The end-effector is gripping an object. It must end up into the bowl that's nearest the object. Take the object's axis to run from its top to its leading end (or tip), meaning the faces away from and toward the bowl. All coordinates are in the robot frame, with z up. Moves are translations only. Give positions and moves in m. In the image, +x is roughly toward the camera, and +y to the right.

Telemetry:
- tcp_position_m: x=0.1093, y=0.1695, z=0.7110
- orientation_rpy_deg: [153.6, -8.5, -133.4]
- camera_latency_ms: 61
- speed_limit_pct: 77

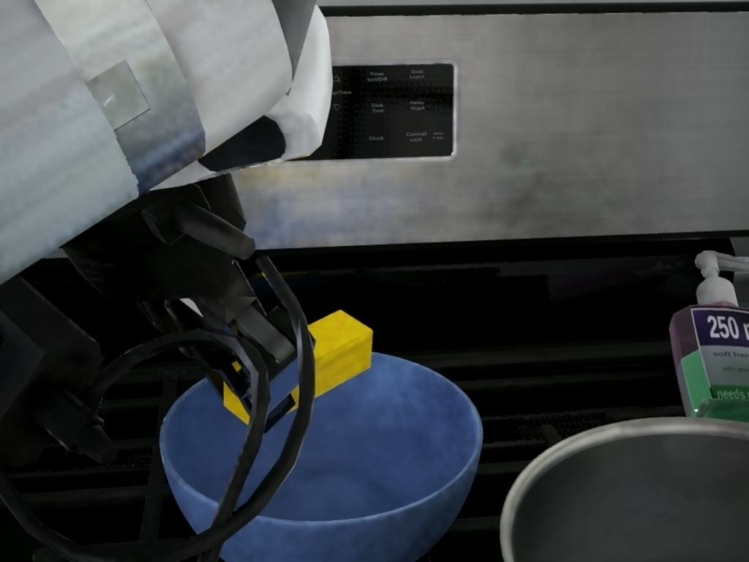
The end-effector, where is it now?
x=0.1093, y=0.1695, z=0.7110

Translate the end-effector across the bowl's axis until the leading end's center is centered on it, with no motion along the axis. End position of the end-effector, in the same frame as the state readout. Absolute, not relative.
x=0.1173, y=0.1819, z=0.7110

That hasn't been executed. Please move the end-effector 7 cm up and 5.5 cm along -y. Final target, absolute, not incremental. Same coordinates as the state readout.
x=0.1093, y=0.1145, z=0.7810
